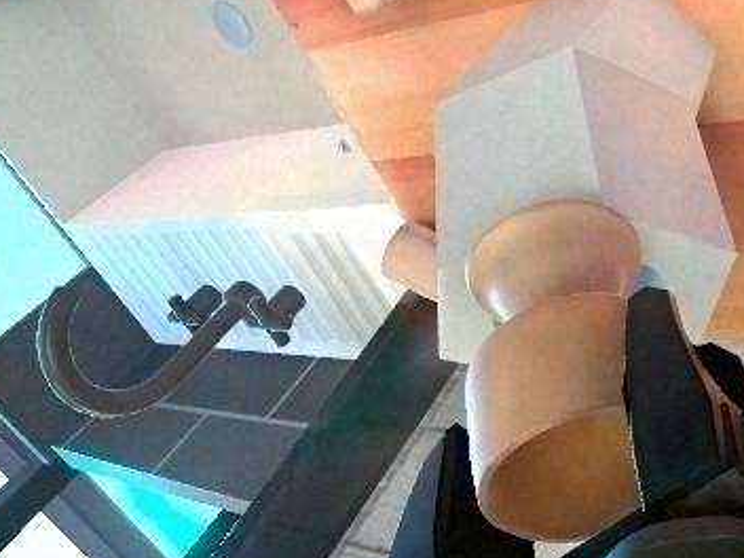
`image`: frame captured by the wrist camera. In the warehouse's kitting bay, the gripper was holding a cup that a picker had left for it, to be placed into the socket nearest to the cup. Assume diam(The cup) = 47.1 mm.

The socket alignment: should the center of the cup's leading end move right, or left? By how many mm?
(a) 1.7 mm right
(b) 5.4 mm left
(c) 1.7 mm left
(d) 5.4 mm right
d
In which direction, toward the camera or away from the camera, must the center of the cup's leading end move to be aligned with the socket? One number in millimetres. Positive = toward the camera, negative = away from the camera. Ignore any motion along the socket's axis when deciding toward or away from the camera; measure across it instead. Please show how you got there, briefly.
Leading end at (554, 263), socket at (582, 309)
Gap along the axis ≈ 3.9 mm
Pushed straight in, it lands at (552, 250)
Its miss has a component of 63.1 px toward the camera
Scale that way ≈ 2.09 px/mm
Offset = 63.1 / 2.09 = 30.2 mm
Answer: -30.2
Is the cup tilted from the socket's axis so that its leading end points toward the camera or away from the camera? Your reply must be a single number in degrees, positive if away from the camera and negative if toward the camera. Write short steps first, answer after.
If it were straight, the cup would be seen about 57° from end-on
It's seen about 47° from end-on
Its rear end leans 57 - 47 = 10° toward the camera, so its leading end points away from the camera
Answer: 10
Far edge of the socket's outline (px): (588, 352)
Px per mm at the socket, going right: 3.7
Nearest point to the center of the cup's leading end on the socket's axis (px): (584, 322)
